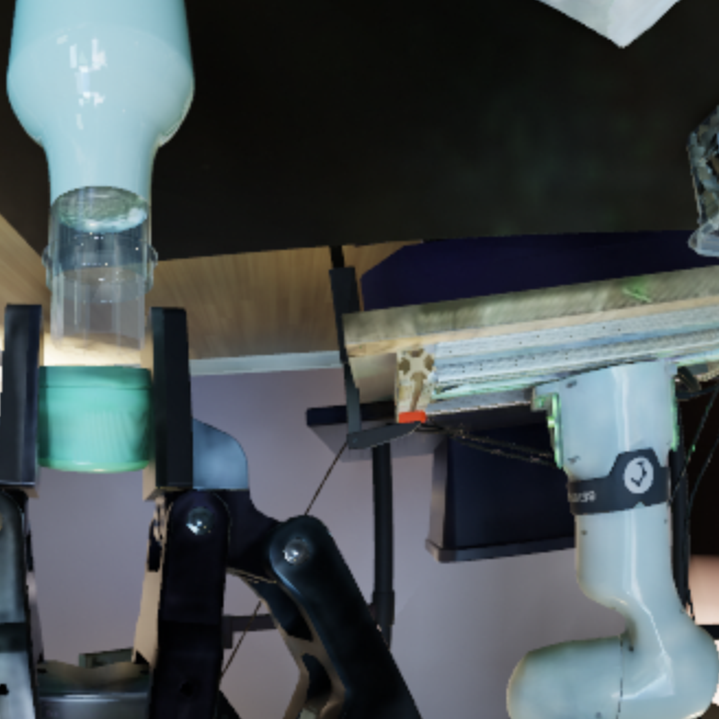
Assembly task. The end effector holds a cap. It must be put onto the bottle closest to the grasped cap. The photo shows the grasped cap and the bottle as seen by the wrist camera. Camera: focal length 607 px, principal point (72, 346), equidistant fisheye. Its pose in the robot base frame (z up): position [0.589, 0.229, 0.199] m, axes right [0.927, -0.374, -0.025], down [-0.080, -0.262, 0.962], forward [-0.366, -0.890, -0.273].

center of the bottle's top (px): (98, 344)
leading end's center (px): (94, 368)
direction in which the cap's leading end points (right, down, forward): [0.03, -0.99, 0.10]
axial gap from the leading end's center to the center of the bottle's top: 4.7 mm
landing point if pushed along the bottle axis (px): (95, 347)
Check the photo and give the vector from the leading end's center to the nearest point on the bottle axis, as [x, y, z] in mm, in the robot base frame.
[1.5, 2.0, 0.0]
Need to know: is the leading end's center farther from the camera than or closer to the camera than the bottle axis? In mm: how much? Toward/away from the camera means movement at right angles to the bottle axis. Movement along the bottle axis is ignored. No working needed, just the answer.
farther, 2.4 mm
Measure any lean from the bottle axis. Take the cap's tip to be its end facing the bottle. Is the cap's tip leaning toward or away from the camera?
It's leaning toward the camera.
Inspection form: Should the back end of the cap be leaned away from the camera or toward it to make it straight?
The back end should be leaned 10° toward the camera.
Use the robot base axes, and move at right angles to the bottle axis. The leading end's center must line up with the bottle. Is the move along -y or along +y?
+y
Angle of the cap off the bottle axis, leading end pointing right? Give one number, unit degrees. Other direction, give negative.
1
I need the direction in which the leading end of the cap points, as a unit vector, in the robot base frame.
[0.08, 0.16, -0.98]
